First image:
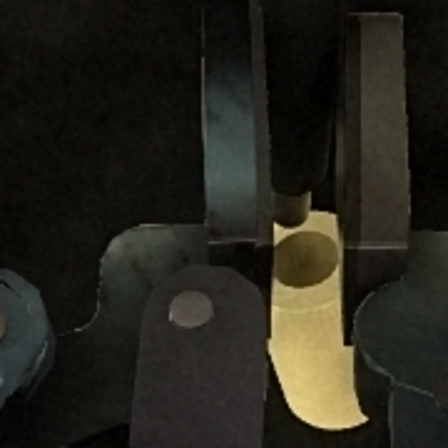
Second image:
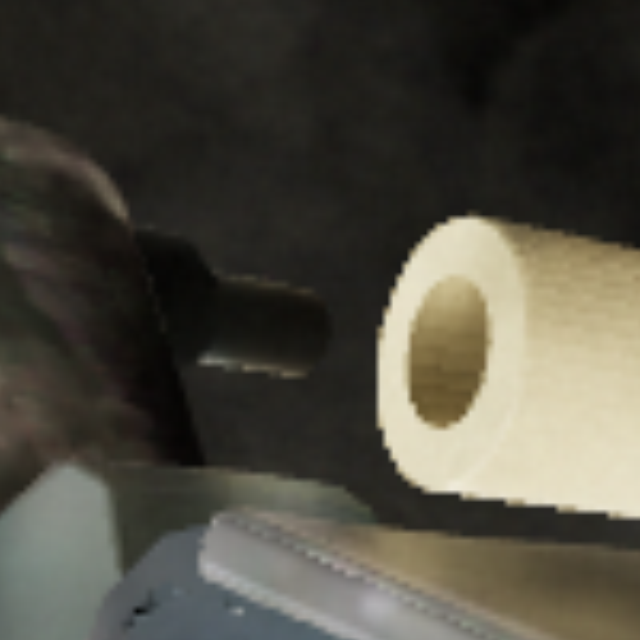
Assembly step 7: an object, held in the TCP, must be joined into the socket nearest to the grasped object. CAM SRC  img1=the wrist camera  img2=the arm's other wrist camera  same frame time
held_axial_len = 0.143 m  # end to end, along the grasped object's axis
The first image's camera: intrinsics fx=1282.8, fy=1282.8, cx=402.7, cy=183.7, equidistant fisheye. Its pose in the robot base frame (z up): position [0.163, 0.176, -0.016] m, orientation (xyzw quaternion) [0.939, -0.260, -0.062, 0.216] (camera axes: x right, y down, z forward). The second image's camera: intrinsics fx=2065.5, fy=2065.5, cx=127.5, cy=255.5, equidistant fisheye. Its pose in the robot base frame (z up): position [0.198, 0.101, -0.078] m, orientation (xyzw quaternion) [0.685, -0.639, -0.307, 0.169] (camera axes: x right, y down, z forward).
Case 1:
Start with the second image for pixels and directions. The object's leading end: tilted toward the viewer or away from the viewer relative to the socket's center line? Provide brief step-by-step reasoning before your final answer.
If it were straight, the object would be seen about 63° from end-on
It's seen about 46° from end-on
Its tail end leans 63 - 46 = 17° toward the viewer, so its leading end points away from the viewer
So: Away
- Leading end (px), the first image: (289, 210)
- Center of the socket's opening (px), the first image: (304, 258)
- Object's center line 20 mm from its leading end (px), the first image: (293, 136)
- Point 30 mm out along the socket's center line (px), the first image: (265, 123)
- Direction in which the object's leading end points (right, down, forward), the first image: [-0.10, 0.51, 0.85]
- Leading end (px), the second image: (299, 332)
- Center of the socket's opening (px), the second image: (446, 351)
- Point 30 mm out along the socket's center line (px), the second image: (60, 285)
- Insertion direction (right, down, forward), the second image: [0.91, 0.17, 0.38]
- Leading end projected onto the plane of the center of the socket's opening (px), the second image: (448, 357)
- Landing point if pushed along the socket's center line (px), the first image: (304, 261)
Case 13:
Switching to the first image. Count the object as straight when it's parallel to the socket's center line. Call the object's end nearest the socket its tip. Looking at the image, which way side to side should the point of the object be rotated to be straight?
Right
